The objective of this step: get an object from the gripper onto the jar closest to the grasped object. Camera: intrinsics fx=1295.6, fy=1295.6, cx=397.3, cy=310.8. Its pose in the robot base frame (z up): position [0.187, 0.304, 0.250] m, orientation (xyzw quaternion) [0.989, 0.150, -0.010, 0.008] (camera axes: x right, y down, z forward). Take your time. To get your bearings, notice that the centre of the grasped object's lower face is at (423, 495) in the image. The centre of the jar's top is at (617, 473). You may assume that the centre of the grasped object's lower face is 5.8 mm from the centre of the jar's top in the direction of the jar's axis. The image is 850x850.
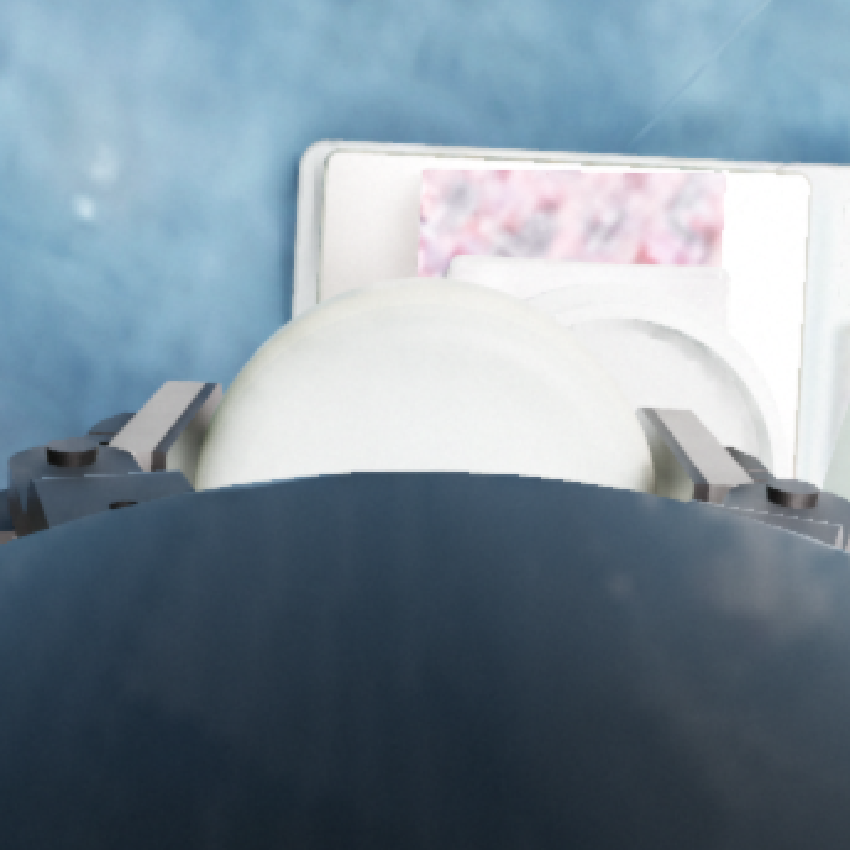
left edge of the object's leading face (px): (203, 494)
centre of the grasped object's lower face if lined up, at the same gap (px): (624, 479)
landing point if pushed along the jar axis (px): (423, 488)
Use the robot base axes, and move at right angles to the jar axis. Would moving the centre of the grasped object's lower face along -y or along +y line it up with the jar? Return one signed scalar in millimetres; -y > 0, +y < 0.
-9
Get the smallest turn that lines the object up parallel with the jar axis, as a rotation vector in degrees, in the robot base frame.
[-8, -3, 0]
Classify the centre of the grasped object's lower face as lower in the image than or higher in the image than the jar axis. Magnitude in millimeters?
lower, 2 mm
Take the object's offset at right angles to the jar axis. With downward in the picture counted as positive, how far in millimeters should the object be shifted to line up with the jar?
-2 mm
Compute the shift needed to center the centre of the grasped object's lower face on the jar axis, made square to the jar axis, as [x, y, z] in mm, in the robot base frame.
[23.2, 9.3, 0.0]
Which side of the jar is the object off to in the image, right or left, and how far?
Left, 25 mm
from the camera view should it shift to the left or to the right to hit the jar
to the right
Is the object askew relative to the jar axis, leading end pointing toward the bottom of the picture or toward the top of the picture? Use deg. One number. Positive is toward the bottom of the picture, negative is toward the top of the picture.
-8
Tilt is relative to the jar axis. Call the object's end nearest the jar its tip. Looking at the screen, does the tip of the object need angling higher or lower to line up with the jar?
Lower
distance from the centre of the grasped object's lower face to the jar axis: 25 mm
